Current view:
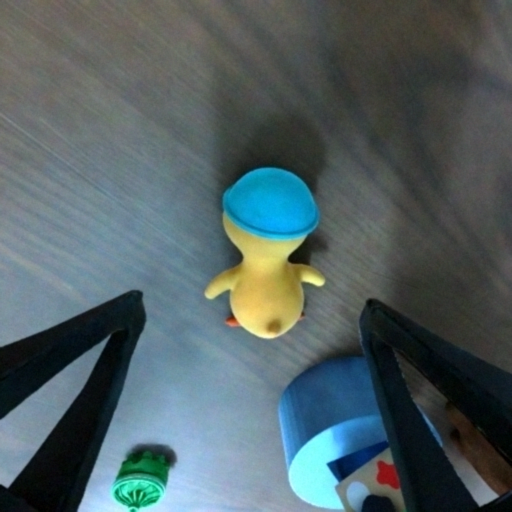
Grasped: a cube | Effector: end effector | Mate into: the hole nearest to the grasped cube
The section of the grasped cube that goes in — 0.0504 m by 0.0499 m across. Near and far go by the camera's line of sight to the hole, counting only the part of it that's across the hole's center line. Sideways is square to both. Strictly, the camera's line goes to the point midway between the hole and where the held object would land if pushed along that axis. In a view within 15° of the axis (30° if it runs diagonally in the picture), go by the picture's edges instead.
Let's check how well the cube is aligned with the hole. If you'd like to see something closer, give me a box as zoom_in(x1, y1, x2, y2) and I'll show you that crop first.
zoom_in(280, 342, 450, 512)
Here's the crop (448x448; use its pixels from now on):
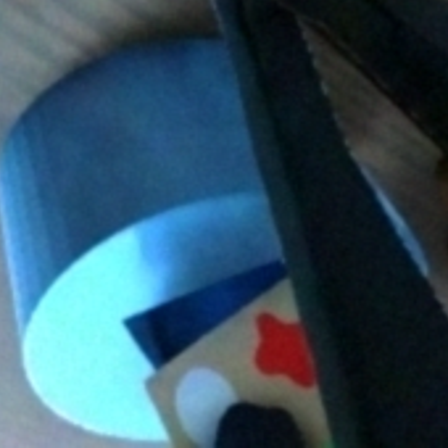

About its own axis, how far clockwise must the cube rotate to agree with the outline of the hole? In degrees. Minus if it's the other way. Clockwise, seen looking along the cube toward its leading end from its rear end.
-1

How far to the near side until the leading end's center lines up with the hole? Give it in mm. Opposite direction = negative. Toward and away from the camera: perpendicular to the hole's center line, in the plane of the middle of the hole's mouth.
0

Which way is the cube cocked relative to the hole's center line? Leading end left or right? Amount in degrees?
13 deg left

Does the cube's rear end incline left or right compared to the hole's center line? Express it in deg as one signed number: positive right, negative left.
13

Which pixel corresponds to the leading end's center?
(236, 365)

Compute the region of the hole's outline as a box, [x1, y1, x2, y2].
[118, 256, 327, 399]

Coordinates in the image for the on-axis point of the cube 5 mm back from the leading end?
(248, 385)

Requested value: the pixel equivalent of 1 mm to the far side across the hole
1.9

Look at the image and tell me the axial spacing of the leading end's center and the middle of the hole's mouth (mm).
8

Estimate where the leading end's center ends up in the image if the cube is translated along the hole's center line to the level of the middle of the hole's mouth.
(223, 333)

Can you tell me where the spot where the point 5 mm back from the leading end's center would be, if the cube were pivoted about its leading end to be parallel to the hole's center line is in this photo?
(245, 387)
